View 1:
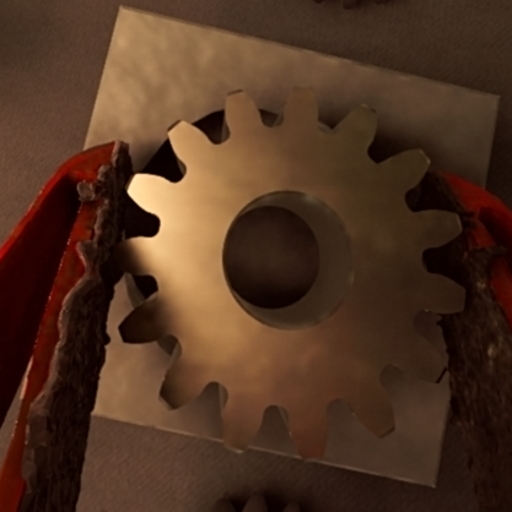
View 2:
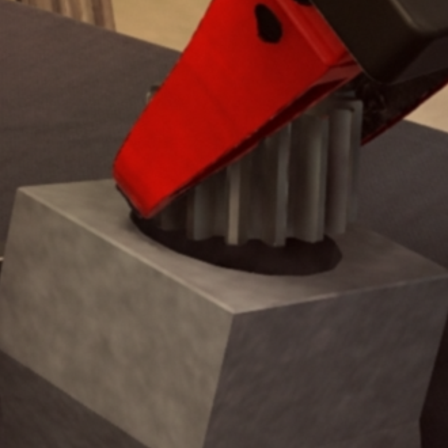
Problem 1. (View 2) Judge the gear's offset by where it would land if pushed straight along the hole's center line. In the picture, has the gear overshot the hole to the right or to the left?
It has overshot to the right.
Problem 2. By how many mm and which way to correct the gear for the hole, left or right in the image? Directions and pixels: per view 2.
1.9 mm left
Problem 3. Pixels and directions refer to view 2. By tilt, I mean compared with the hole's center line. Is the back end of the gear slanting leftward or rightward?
It slants leftward.
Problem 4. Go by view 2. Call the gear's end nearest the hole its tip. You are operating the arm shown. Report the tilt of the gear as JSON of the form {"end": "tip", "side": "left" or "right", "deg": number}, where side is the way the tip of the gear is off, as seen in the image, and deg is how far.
{"end": "tip", "side": "right", "deg": 10}
